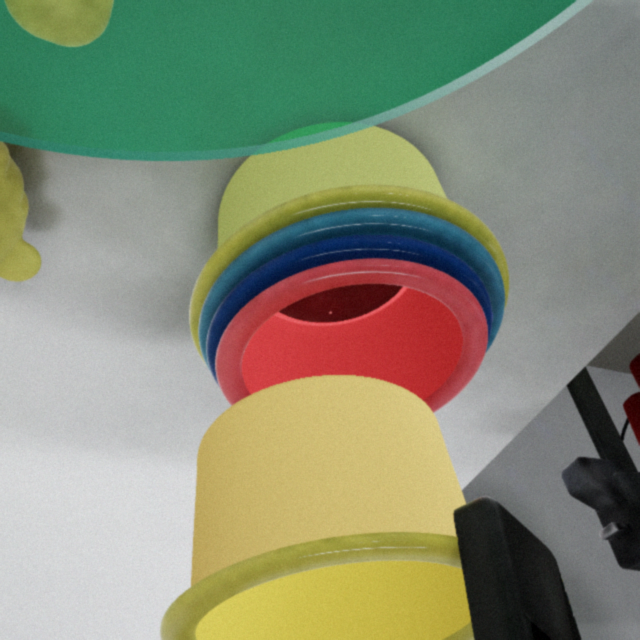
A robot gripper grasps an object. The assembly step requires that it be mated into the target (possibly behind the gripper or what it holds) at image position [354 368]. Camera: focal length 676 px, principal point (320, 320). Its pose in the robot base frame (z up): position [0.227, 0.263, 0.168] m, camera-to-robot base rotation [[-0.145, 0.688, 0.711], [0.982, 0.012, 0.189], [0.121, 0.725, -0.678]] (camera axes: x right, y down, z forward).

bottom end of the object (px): (318, 443)
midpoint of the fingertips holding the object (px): (348, 575)
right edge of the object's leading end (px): (432, 424)
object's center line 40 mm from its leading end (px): (345, 628)
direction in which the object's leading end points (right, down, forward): [-0.12, -0.71, 0.69]
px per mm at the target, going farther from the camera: 2.5
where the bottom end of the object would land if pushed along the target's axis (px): (307, 364)
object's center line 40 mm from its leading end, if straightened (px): (344, 629)
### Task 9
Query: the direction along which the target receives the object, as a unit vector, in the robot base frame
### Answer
[0.00, 0.00, -1.00]
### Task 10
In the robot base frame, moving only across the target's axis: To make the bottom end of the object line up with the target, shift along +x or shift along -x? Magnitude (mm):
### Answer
+x, 1.7 mm
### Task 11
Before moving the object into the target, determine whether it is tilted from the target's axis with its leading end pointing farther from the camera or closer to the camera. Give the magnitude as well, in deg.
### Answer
farther, 1 degree
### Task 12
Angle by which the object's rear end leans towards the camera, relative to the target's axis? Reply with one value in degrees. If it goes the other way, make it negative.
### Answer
+1
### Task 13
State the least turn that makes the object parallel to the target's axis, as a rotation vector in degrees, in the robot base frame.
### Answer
[0, 1, 0]
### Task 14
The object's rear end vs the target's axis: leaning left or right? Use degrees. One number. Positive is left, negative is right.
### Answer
0
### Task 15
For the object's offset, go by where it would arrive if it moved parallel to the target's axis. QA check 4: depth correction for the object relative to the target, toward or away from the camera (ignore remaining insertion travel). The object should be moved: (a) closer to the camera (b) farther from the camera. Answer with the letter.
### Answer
b
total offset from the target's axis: 12.4 mm
